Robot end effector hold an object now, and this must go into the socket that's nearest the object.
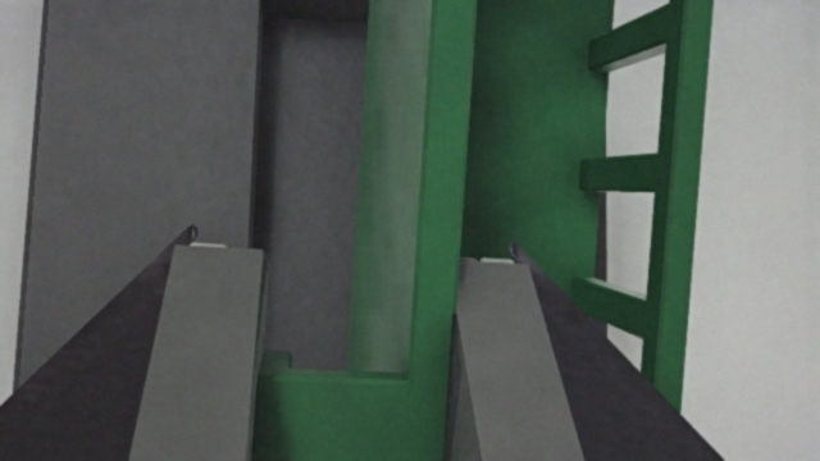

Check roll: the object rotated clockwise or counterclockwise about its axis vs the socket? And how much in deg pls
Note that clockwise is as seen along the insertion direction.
Clockwise, 1°
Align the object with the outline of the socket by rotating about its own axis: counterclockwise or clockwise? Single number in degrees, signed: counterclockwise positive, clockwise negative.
1
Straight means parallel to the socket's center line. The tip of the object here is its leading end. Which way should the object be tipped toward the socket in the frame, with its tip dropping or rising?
dropping
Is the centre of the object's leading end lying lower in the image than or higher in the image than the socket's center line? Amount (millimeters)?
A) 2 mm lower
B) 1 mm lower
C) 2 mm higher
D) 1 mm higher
C
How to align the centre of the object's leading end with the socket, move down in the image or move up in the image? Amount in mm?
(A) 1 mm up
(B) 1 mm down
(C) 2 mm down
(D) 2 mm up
C
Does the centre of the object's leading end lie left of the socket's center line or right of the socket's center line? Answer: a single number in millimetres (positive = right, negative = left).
12
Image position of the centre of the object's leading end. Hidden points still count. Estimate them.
(479,168)
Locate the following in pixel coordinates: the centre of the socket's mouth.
(368,212)
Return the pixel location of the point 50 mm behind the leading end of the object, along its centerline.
(629,157)
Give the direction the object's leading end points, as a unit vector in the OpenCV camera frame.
[-0.14, -0.06, 0.99]
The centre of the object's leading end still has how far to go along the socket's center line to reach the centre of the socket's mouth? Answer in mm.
Hard to tell from nearly end-on: roughly 21 to 35 mm. A side view would help.
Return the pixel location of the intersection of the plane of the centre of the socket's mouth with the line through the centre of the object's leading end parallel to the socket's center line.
(446,200)
